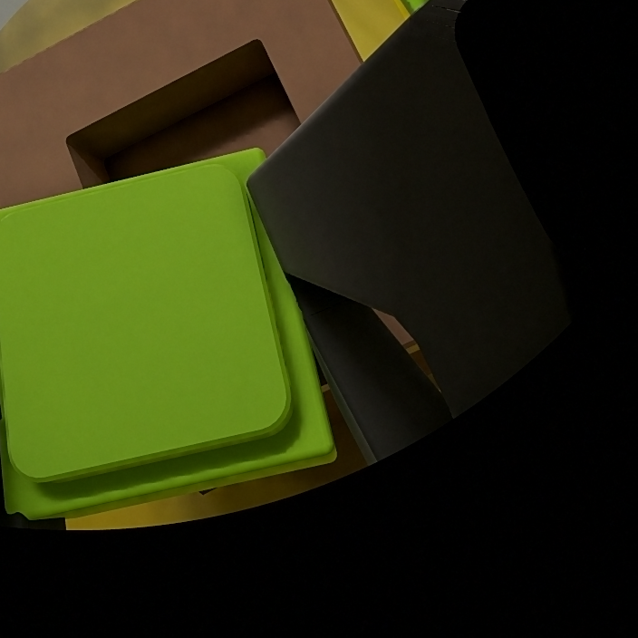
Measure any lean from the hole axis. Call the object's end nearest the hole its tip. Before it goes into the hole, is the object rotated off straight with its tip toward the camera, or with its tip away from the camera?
It's rotated with its tip away from the camera.
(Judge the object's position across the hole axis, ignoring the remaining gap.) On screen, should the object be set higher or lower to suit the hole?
higher
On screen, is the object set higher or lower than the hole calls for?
lower
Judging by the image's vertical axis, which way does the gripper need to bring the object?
Up
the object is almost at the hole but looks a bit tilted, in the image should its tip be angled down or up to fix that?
its tip should be angled up.
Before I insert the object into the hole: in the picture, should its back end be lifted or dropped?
Dropped
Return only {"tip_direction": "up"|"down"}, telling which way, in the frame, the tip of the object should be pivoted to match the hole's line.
{"tip_direction": "up"}
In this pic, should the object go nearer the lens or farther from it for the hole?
Farther
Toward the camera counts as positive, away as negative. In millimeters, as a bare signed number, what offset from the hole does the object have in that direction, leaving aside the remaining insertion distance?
8.6
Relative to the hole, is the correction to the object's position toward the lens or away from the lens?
Away from the lens
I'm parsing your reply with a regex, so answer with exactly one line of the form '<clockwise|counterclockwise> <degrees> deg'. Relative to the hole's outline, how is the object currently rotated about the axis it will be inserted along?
clockwise 10 deg
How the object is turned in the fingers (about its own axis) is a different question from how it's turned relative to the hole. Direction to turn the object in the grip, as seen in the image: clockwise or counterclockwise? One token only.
counterclockwise
